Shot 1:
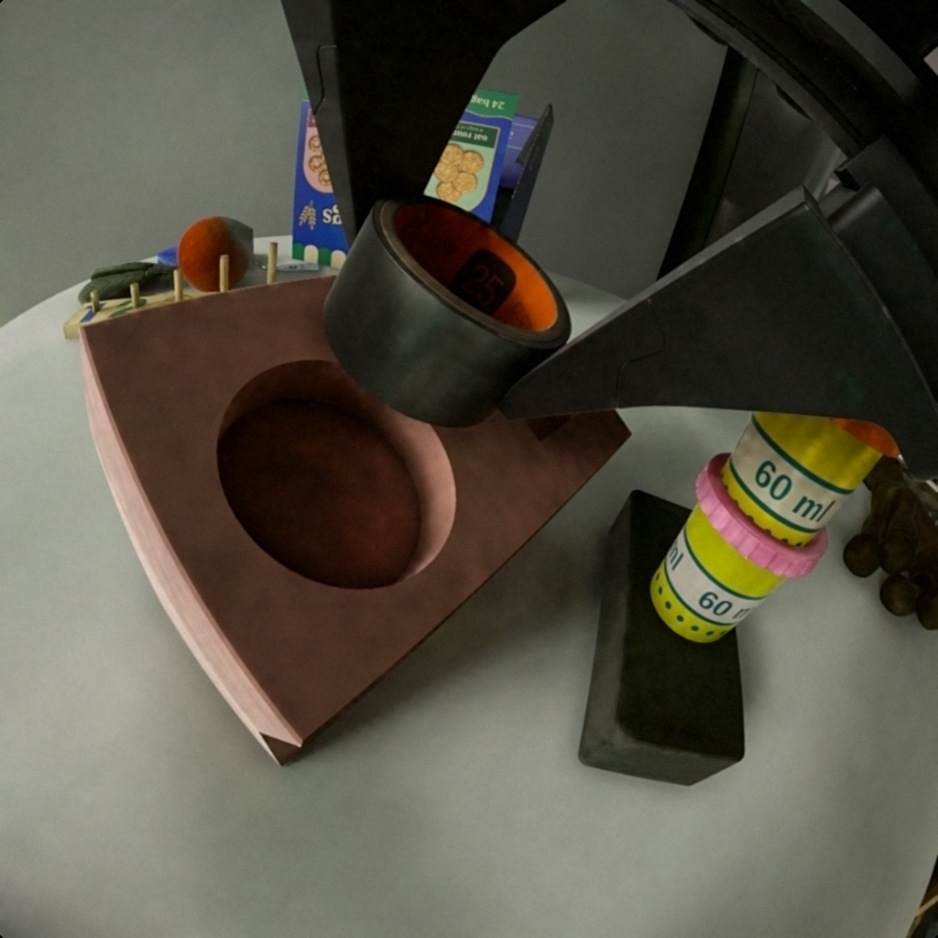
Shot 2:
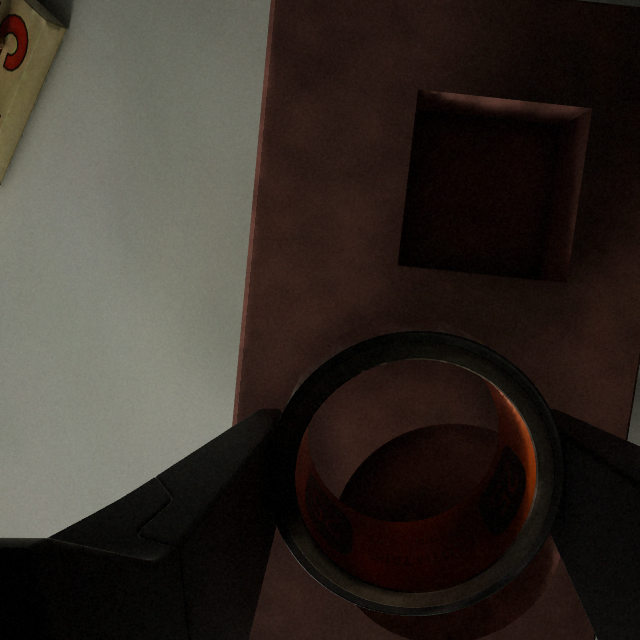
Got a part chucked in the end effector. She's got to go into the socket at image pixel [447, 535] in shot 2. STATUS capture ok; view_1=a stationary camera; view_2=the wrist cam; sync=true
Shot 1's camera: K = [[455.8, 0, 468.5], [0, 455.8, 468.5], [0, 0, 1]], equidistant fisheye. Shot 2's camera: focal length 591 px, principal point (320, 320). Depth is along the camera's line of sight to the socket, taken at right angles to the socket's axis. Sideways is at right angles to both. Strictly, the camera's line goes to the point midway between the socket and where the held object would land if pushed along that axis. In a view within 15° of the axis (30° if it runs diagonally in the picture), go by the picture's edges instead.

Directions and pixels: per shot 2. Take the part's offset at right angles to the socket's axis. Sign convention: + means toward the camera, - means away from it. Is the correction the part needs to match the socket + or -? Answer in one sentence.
The correction is -.
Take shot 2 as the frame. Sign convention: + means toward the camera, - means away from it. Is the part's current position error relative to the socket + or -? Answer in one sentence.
The error is +.
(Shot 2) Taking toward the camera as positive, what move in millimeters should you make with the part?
-30 mm
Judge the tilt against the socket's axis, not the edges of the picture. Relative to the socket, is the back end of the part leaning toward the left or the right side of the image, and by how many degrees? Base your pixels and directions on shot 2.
Toward the left side, 2.4 degrees
